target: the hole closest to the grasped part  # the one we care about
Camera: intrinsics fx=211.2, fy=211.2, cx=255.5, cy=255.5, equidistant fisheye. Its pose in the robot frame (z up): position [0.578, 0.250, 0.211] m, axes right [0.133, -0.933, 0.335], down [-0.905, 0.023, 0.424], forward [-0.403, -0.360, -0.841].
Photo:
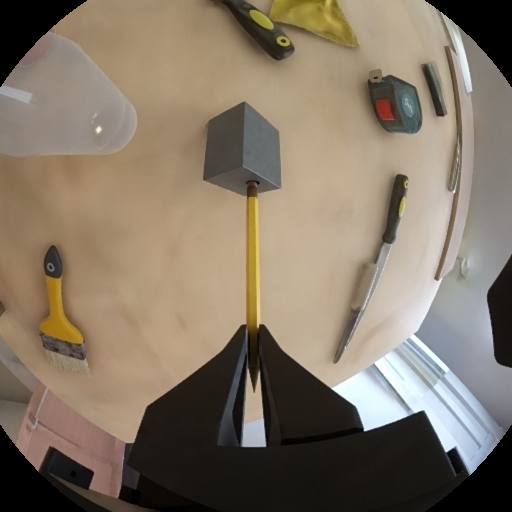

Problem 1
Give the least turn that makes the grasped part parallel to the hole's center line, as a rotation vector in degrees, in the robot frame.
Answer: [2, -17, 5]
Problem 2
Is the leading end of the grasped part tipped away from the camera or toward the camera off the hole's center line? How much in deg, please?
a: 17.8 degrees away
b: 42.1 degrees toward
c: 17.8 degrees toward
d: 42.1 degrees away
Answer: a
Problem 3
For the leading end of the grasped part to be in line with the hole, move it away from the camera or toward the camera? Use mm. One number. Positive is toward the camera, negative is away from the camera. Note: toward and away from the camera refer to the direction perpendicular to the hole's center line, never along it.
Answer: -0.9
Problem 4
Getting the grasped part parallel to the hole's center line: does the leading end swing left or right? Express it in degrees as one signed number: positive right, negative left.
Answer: 0.6
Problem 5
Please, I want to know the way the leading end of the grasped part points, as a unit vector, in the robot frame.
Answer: [0.71, -0.13, -0.69]
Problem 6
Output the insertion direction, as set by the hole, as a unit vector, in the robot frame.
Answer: [0.89, -0.04, -0.46]
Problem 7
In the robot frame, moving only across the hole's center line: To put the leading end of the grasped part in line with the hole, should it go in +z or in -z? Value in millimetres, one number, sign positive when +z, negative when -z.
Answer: -0.6
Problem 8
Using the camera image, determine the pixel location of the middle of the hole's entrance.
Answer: [252, 183]
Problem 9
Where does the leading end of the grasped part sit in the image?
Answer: [252, 184]
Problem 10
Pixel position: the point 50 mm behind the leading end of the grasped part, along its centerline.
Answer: [252, 248]
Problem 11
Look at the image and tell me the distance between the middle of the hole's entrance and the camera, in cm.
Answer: 15.5 cm
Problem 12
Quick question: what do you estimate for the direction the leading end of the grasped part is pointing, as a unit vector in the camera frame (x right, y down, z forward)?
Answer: [-0.01, -0.94, 0.34]
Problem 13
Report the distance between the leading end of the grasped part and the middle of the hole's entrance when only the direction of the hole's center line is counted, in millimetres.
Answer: 1.1 mm
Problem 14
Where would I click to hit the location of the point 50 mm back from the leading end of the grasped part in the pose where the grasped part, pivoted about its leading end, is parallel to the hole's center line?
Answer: [251, 253]
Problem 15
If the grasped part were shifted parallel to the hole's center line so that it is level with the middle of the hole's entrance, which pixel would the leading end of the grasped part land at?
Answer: [252, 182]
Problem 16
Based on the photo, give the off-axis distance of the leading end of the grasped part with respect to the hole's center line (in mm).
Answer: 1.0 mm
